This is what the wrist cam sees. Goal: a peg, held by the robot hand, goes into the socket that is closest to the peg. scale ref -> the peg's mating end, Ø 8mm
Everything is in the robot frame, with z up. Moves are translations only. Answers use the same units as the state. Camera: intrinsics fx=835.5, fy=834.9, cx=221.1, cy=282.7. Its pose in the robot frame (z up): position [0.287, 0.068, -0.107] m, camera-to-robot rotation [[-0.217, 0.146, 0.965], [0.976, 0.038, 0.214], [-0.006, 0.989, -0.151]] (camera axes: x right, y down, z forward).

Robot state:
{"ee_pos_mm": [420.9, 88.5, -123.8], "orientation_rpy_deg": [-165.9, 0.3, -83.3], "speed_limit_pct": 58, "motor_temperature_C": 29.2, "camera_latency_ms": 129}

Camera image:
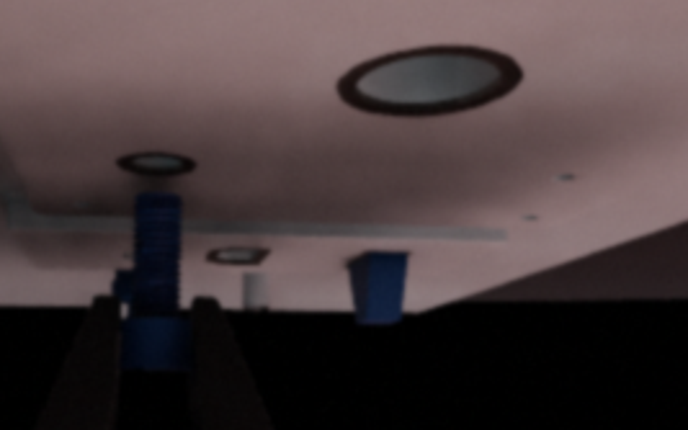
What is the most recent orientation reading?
[-165.9, 0.3, -83.3]
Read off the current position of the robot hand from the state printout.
[420.9, 88.5, -123.8]
